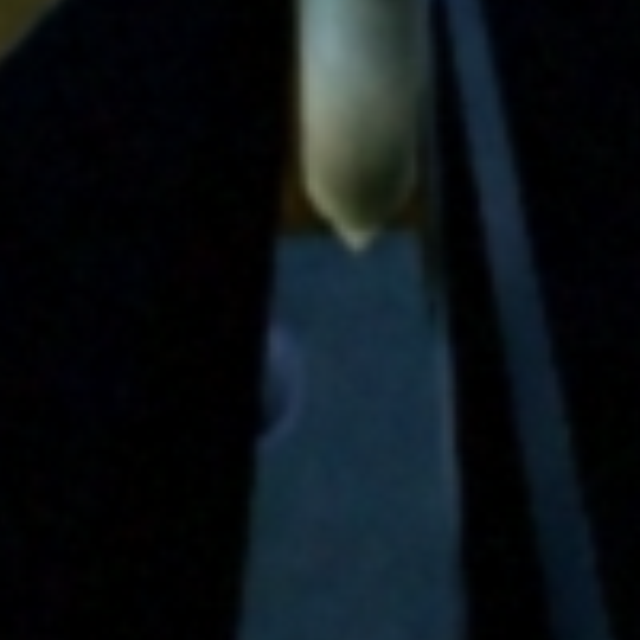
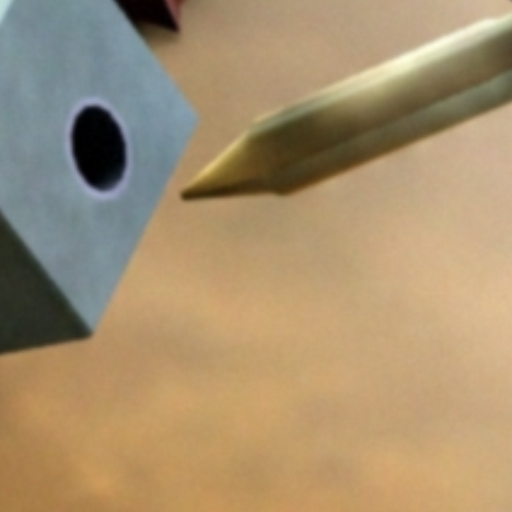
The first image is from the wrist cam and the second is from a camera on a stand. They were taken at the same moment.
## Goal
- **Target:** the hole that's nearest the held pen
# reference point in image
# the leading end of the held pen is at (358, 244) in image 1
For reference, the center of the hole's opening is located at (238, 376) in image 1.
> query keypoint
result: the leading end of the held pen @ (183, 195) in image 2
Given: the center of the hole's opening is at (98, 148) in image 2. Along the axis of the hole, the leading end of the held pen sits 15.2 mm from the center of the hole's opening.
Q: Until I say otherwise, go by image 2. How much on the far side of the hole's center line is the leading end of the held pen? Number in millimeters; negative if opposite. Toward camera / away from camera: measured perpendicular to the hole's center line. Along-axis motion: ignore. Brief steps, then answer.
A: Image 2: leading end at (183, 195), hole at (98, 148)
Image 1: leading end at (358, 244), hole at (238, 376)
Let g be the gap along the axis, d the offset away from image 2's camera, and s the offset downward in image 2
s ≈ 7.3 mm
In image 2 it looks 8.3 mm out along the axis: 0.79 g + 0.61 d = 8.3
In image 1 it looks 8.1 mm across the axis (right is positive): -0.94 d + 0.33 s = 8.1
Solving: g = 15.2 mm, d = -6.1 mm
Final answer: -6.1
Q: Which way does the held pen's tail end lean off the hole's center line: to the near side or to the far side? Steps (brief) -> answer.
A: If it were straight, the held pen would be seen about 53° from end-on
It's seen about 58° from end-on
Its tail end leans 58 - 53 = 5° to the far side, so its leading end points to the near side
Final answer: far side
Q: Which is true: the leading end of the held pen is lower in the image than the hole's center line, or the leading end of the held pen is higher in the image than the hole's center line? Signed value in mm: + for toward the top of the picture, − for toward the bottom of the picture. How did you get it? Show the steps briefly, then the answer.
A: Leading end at (183, 195), hole at (98, 148)
Gap along the axis ≈ 15.2 mm
Pushed straight in, it lands at (80, 216)
Its miss has a component of 63.1 px toward the bottom of the picture
Scale that way ≈ 8.6 px/mm
Offset = 63.1 / 8.6 = 7.3 mm
Final answer: -7.3
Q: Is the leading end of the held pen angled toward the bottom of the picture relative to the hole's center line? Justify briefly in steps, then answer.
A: Leading end at (183, 195)
30 mm back along its center line: (393, 106)
If it were straight, that would be at (395, 152)
The difference has a component of 46.1 px toward the top of the picture
At about 8.99 px/mm, that's 46.1 / 8.99 = 5.1 mm
Its tail end leans asin(5.1 / 30) = 10° that way, so its leading end points toward the bottom of the picture
Final answer: yes
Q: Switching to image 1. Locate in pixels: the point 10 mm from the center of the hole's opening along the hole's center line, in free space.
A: (251, 312)
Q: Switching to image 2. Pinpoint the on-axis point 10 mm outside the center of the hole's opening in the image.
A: (165, 134)
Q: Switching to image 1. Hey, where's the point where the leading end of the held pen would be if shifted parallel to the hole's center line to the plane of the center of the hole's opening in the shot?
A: (333, 342)
